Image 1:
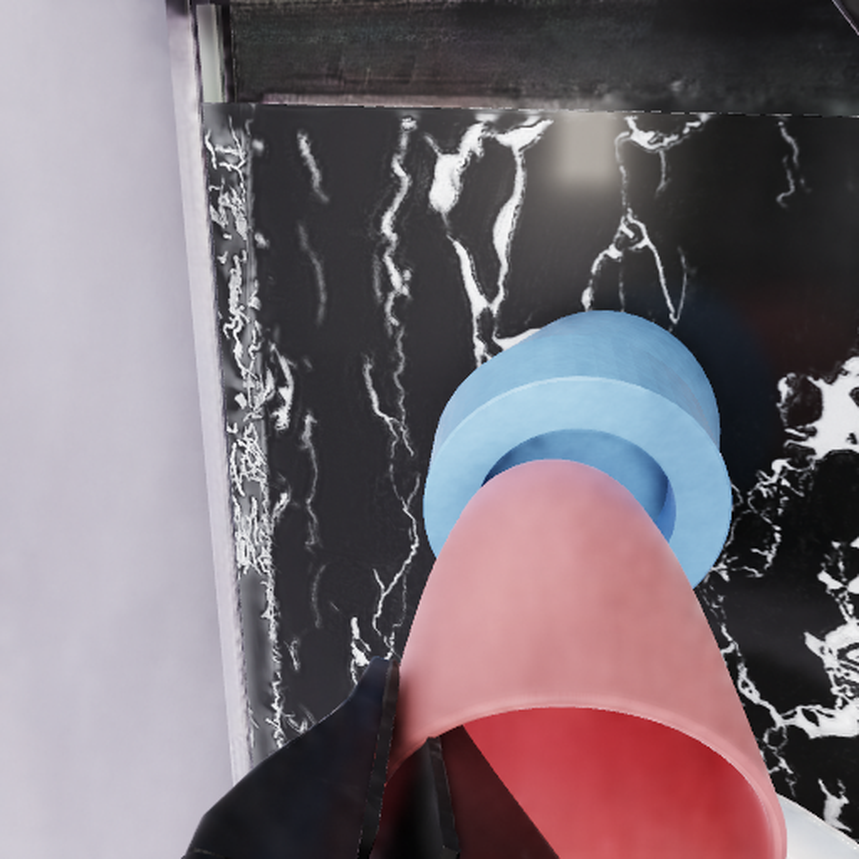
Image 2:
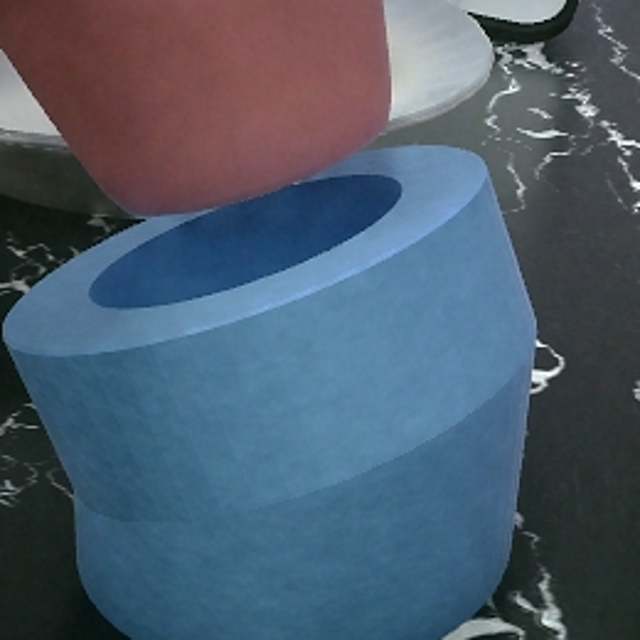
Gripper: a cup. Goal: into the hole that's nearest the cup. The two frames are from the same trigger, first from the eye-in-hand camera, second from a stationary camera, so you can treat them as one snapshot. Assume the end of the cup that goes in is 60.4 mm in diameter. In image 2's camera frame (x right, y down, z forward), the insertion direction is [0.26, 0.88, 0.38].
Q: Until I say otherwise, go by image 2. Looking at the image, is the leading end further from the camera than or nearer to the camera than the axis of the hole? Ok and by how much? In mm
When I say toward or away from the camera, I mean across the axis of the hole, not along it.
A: 4.3 mm nearer
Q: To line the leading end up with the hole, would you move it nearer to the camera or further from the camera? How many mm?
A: 4.3 mm further
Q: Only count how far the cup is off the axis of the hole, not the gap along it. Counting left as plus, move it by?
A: 6.7 mm
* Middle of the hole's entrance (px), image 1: (574, 516)
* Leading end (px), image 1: (551, 531)
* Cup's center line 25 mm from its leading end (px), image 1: (554, 583)
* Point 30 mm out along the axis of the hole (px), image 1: (580, 575)
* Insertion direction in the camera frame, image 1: [0.10, -0.46, 0.88]
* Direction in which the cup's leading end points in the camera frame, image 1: [0.10, -0.46, 0.88]
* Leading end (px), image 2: (259, 167)
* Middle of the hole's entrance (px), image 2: (247, 237)
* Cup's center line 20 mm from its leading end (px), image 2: (220, 63)
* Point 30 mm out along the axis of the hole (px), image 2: (188, 86)
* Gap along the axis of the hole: 12.7 mm
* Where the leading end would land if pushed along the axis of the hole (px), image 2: (283, 230)
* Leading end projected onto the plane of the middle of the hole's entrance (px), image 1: (550, 508)
